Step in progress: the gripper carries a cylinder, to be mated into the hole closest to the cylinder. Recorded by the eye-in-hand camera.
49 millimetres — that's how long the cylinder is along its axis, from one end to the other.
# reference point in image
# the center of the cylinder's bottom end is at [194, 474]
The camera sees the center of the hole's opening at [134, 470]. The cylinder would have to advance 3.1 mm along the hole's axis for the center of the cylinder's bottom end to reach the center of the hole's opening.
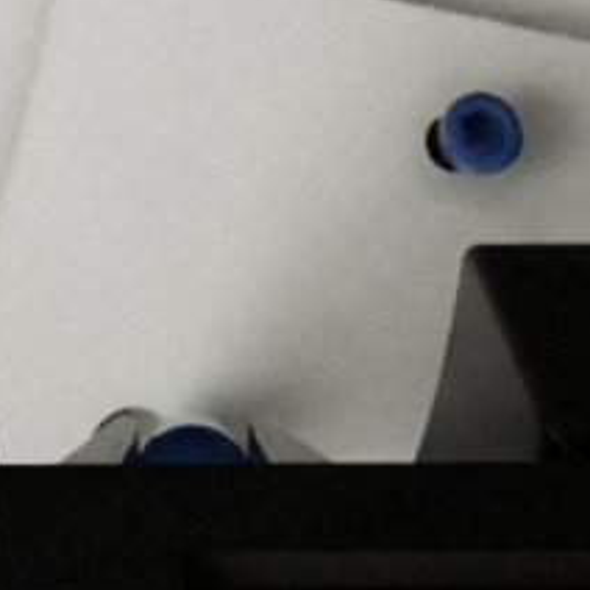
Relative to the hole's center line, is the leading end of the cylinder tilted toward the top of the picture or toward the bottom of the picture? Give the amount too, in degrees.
Unclear from this view: somewhere between 15° up and 26° down. I'd look again from closer, or from another side.
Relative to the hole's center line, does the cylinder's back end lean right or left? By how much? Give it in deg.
Hard to tell from this view: somewhere between 18° left and 23° right. A closer look or another angle would help.
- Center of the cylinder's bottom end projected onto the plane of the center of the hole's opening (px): [194, 471]
